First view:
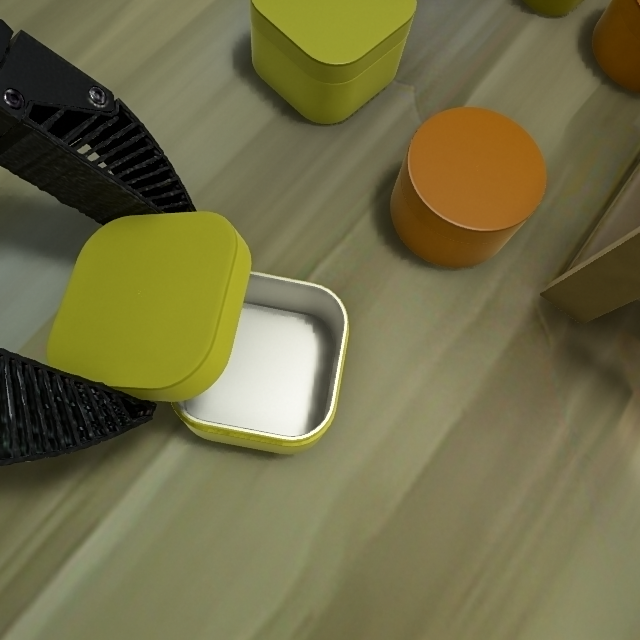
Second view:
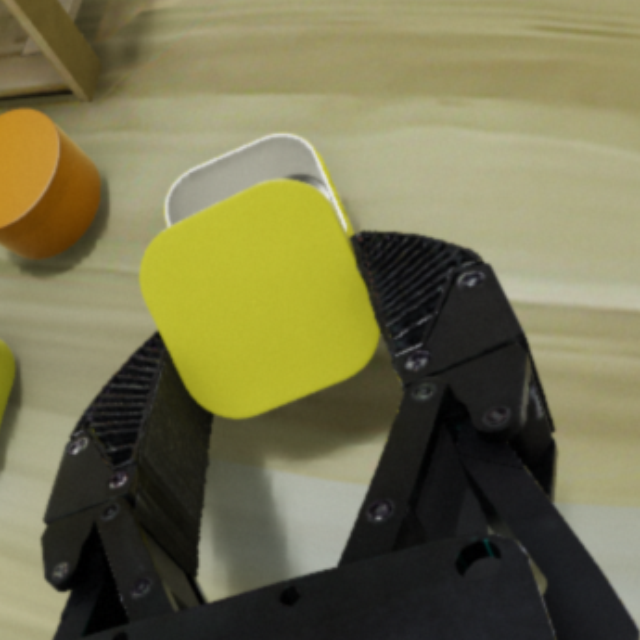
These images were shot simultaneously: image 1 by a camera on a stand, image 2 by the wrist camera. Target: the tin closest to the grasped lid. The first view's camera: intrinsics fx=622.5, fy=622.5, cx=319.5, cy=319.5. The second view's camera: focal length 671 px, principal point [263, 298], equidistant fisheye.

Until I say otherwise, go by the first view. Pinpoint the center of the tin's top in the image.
[261, 350]
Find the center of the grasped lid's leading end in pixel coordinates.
[159, 311]
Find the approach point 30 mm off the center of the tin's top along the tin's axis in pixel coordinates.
[260, 321]
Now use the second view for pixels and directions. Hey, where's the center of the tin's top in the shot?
[251, 219]
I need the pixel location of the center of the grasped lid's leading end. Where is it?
[263, 296]
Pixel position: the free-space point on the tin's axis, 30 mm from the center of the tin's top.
[221, 176]
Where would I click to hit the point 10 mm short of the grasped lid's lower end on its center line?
[257, 302]
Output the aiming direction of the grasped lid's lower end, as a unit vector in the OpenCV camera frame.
[0.17, -0.15, 0.97]
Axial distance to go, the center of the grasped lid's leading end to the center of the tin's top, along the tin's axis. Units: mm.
15.1 mm
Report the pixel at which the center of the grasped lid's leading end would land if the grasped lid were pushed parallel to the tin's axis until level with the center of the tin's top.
[277, 311]
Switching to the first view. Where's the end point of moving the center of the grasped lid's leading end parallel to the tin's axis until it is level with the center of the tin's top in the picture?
[167, 326]
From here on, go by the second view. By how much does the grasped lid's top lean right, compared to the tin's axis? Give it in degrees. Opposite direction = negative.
+4
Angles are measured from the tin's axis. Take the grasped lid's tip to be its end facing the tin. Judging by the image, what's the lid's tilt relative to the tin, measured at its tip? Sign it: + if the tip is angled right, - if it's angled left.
-4°
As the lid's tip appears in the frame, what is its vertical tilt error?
Tip tilted up
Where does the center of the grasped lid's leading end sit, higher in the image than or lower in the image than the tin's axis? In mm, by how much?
30.2 mm lower
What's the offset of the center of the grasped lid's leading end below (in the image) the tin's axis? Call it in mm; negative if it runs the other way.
+30.2
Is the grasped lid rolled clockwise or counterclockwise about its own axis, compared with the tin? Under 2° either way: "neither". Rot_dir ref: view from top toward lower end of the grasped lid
neither
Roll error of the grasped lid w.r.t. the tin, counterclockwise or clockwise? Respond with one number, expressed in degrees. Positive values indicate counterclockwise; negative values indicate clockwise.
+1
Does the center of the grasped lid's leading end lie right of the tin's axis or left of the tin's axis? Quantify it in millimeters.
7.9 mm right
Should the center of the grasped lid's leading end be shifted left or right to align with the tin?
left
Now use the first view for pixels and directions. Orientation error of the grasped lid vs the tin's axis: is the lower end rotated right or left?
right
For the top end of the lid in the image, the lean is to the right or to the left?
left
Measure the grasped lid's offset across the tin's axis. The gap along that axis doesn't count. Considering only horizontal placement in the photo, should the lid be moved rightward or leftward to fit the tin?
It should be moved rightward.
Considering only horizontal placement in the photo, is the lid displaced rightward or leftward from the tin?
It's displaced leftward.
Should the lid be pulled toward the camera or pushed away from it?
pulled
